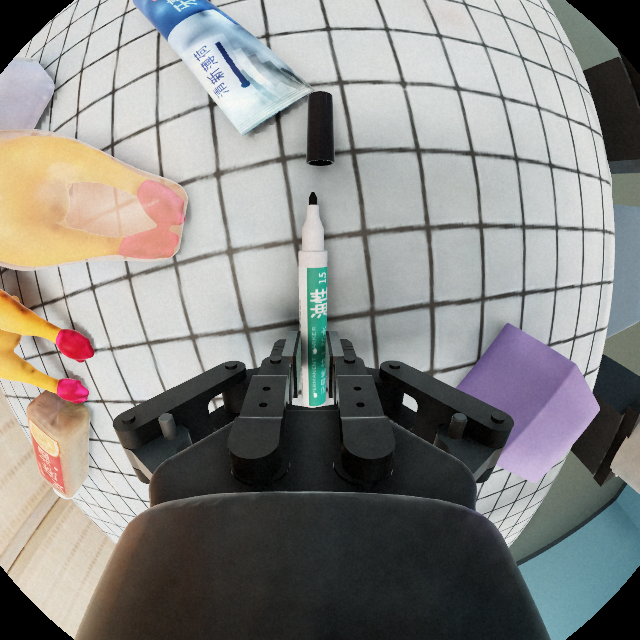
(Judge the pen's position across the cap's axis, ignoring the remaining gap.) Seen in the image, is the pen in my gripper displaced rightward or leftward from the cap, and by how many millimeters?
Leftward, 4 mm
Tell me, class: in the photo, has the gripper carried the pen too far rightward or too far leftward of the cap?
It has carried it too far leftward.
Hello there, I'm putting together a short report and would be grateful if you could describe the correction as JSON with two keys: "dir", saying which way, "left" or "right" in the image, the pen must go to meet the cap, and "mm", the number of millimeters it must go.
{"dir": "right", "mm": 4}
